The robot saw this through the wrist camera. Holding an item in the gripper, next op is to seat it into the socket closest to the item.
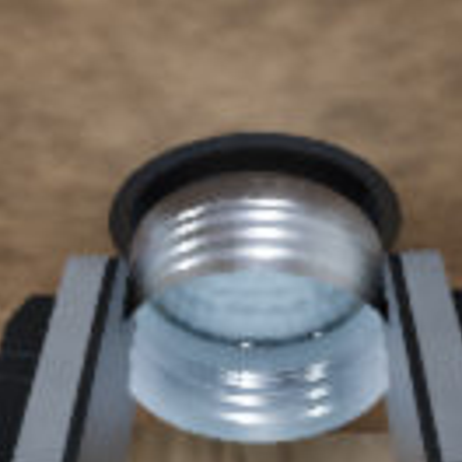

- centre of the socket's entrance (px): (255, 231)
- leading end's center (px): (256, 263)
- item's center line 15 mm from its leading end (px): (256, 345)
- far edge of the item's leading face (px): (259, 342)
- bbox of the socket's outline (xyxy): [127, 147, 382, 300]
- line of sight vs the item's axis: 46°
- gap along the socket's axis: 5.5 mm
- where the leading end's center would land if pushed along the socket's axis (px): (255, 232)
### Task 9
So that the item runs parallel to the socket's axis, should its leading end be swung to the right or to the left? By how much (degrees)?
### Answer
left, 1°
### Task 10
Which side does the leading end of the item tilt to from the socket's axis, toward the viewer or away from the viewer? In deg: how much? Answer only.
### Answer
away, 9°
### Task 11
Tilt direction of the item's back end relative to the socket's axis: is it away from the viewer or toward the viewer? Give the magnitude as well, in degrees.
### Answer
toward, 9°
